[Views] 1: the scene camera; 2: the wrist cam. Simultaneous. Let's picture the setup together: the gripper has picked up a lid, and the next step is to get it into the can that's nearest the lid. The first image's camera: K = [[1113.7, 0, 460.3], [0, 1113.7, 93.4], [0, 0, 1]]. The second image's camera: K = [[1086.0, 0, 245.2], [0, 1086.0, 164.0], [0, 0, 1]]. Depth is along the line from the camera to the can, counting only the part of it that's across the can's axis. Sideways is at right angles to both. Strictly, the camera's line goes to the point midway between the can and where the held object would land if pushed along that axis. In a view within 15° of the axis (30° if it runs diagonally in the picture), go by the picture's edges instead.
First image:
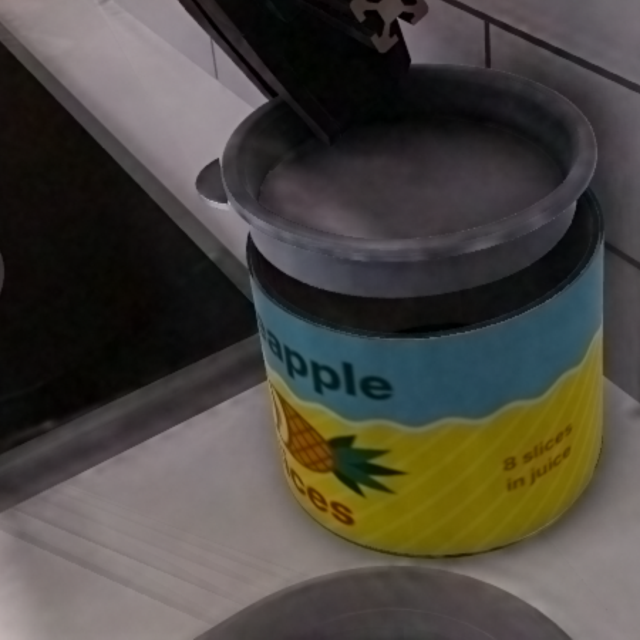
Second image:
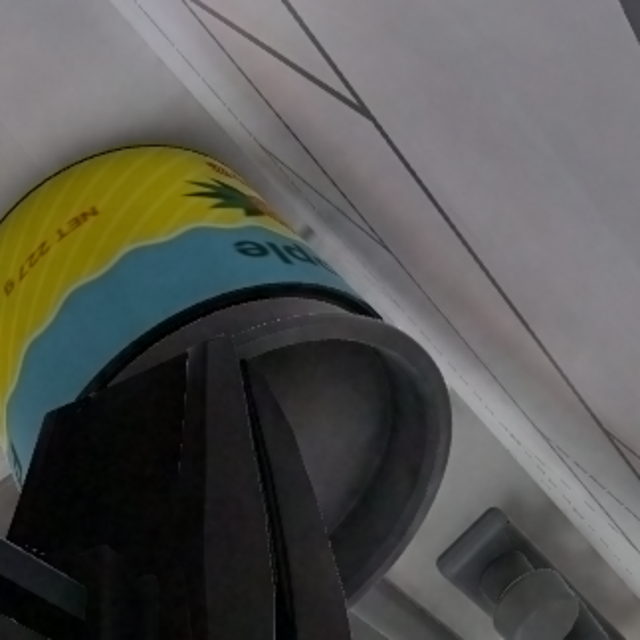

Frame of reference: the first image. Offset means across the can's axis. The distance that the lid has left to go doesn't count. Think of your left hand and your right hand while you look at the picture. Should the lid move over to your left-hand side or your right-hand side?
It should move over to the right-hand side.
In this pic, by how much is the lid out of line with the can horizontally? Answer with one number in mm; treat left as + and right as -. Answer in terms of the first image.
+2 mm
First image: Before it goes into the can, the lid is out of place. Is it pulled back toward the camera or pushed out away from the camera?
Pushed out
